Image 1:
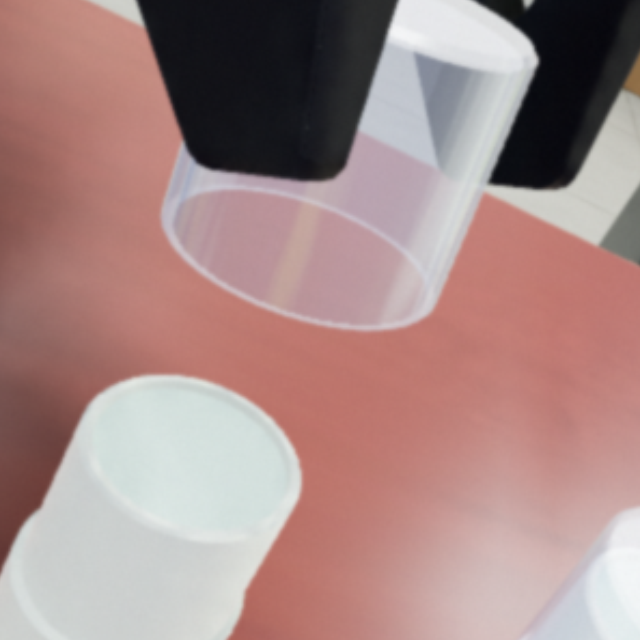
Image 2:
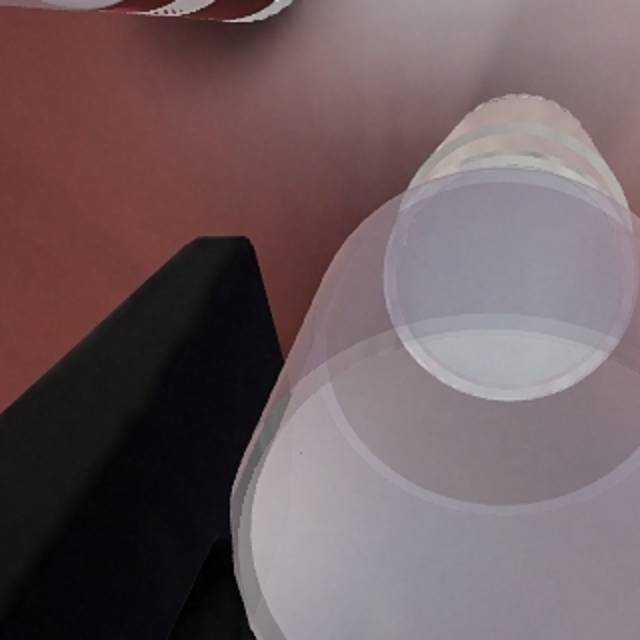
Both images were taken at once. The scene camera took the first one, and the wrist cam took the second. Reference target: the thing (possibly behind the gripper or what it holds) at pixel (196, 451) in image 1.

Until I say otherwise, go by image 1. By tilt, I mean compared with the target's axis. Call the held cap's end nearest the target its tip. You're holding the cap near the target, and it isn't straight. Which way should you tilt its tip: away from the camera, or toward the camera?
away
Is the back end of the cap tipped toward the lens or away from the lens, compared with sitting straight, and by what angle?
Away from the lens, 6°
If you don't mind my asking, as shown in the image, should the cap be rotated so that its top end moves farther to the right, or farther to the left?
Its top end should move 7° farther to the right.
